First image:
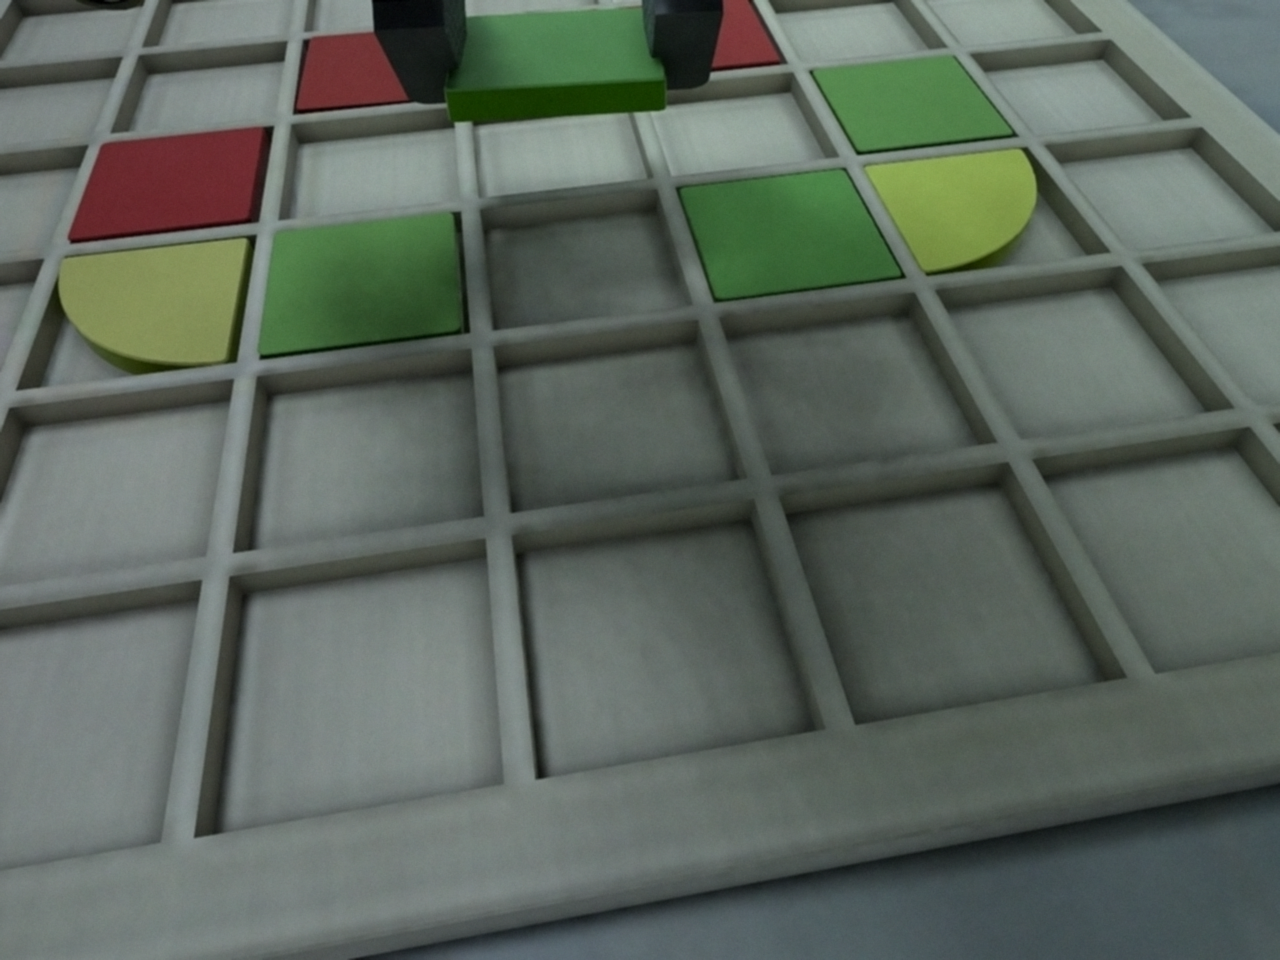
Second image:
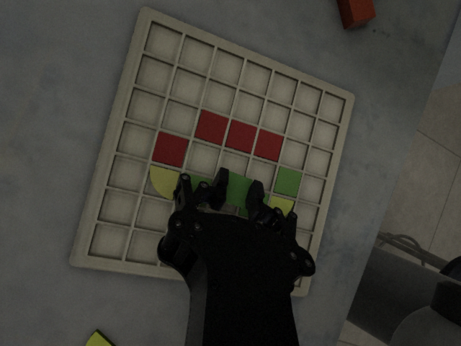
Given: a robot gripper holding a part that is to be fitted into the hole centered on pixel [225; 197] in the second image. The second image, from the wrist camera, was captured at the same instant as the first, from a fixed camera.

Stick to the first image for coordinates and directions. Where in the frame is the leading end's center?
[557, 75]
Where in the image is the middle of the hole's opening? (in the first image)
[580, 254]
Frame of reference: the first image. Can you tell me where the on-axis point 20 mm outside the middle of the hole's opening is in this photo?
[568, 120]
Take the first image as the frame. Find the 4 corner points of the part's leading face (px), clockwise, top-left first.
[464, 45], [650, 35], [667, 110], [448, 122]
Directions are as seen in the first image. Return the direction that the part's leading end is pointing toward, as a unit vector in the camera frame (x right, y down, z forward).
[0.03, 0.71, 0.70]
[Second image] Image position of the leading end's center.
[233, 189]
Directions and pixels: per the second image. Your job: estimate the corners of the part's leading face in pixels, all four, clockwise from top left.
[224, 169], [251, 180], [242, 208], [214, 198]
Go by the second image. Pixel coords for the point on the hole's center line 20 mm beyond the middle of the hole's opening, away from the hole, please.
[230, 201]
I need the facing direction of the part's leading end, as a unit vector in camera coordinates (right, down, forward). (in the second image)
[-0.28, 0.09, 0.96]
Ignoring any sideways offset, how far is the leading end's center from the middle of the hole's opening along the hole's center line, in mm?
20.2 mm
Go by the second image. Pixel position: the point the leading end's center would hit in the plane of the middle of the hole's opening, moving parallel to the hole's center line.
[228, 186]
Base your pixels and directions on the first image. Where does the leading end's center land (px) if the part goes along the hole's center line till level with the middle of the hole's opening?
[570, 210]
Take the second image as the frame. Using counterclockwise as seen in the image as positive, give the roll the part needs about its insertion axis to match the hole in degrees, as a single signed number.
5
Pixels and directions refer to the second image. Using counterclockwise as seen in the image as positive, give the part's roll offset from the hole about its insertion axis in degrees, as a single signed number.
-5
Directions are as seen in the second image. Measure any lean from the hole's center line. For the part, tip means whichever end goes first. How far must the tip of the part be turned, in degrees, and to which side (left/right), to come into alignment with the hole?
3 degrees, right
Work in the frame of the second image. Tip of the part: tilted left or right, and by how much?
Left by 3°
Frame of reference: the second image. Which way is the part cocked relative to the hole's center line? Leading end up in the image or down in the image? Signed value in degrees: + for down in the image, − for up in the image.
7
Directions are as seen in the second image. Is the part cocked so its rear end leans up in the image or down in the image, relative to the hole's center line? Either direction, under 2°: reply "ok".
up
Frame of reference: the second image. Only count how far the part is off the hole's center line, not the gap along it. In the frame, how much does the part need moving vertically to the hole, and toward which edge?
10.1 mm, toward the bottom edge
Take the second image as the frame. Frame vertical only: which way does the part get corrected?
Toward the bottom
